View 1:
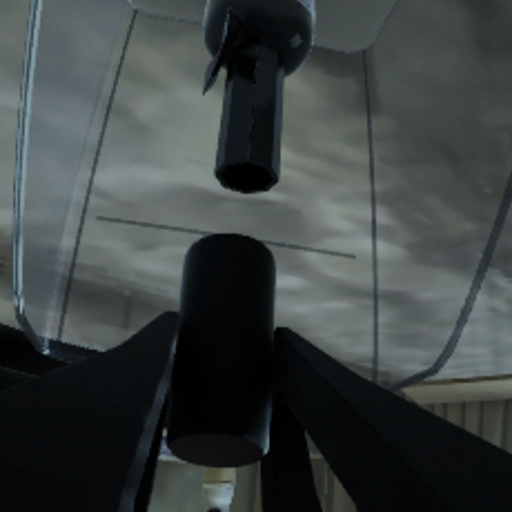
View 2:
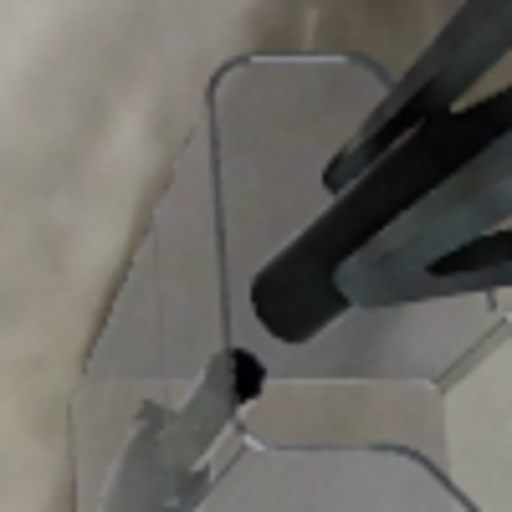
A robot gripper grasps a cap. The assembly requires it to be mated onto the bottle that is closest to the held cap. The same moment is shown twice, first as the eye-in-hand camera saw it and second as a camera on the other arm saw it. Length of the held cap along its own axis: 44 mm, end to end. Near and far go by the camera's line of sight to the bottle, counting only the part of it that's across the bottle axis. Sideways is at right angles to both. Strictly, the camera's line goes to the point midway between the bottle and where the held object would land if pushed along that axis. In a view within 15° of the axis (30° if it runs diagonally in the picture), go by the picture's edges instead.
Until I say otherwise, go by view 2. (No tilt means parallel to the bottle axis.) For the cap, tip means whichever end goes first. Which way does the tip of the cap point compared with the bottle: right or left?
Left
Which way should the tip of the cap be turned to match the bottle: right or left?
Right
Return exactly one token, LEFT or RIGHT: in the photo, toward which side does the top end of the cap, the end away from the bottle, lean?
RIGHT
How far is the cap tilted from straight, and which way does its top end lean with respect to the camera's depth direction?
11 degrees, top end away from the camera
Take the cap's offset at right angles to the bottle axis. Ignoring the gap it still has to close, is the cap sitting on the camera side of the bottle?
No
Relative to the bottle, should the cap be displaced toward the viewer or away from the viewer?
Toward the viewer
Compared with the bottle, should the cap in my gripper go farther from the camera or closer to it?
It should go closer to the camera.
